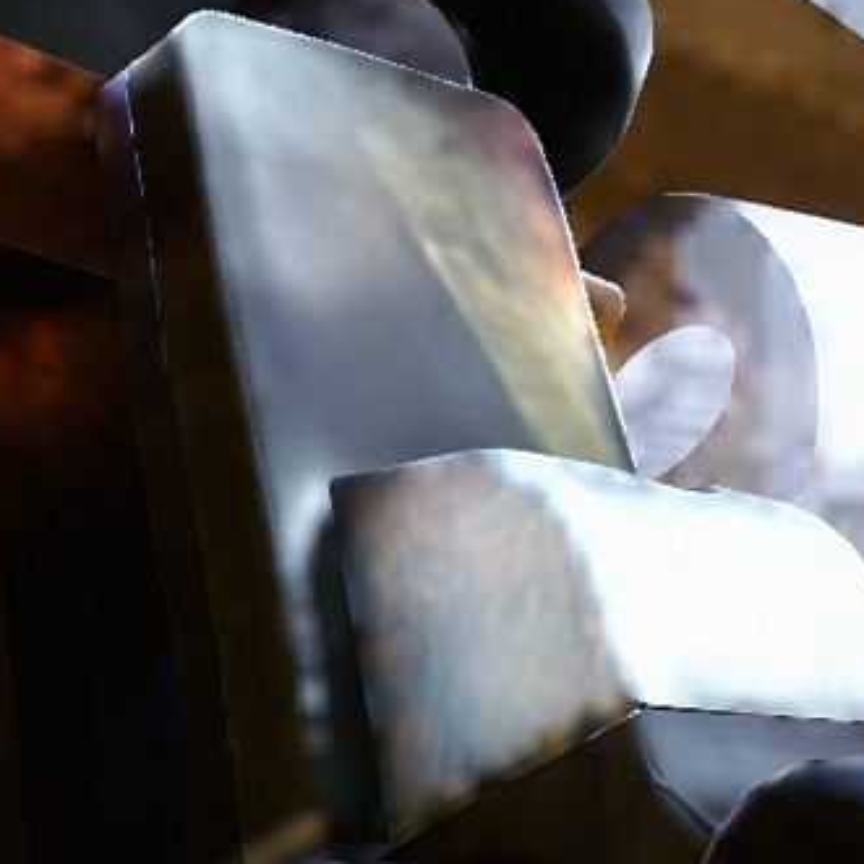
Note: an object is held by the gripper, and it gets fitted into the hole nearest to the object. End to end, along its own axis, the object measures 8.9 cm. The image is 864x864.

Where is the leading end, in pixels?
[564, 349]
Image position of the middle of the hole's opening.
[658, 405]
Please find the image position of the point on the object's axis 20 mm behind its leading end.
[277, 243]
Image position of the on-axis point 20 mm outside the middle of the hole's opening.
[397, 372]
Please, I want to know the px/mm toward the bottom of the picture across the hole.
16.8
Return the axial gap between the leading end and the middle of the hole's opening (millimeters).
10.7
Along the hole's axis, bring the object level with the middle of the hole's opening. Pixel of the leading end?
[696, 368]
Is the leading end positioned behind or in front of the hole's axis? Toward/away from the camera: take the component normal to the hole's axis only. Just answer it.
in front
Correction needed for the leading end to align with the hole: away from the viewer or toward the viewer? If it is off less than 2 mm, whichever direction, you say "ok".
away
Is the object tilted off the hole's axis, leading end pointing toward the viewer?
yes
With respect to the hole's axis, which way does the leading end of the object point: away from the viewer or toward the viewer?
toward
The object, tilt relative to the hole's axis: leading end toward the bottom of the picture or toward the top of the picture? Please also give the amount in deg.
9° down
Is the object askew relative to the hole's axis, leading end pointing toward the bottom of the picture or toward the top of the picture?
down
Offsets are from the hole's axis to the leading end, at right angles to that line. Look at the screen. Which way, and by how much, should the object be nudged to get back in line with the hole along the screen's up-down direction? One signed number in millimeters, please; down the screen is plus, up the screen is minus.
+2.5 mm
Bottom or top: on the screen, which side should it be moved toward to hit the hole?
bottom
